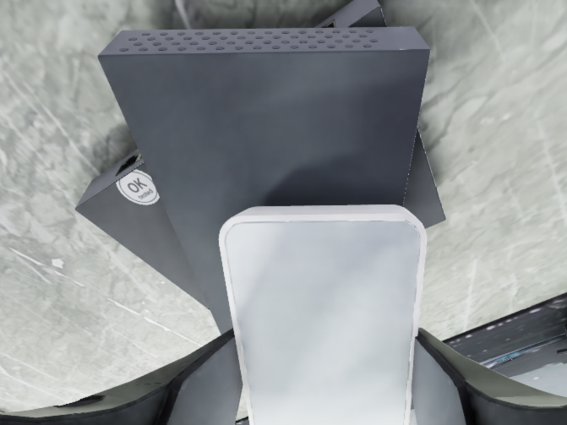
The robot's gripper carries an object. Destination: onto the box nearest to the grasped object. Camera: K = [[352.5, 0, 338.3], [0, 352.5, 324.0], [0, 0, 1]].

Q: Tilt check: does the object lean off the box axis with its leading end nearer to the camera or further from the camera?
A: further

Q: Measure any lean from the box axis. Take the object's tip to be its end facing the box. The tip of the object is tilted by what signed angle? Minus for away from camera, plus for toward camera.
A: -26°

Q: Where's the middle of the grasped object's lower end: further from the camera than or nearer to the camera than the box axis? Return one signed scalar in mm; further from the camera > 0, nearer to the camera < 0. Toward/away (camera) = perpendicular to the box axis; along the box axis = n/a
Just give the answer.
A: 10.3

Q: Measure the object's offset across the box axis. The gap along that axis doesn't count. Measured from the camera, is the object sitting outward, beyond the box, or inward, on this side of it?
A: Outward

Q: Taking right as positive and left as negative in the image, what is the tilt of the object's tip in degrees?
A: 6°

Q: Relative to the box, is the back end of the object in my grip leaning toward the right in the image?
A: No

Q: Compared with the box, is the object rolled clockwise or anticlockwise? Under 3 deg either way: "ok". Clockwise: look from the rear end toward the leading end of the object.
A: ok

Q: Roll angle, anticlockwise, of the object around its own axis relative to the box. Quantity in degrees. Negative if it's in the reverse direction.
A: 1
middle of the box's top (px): x=293, y=255
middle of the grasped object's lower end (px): x=328, y=325
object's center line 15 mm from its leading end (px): x=327, y=342
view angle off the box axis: 42 deg

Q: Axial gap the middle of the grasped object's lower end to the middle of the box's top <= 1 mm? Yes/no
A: no
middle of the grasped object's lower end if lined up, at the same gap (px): x=294, y=312
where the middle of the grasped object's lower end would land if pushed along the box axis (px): x=324, y=270
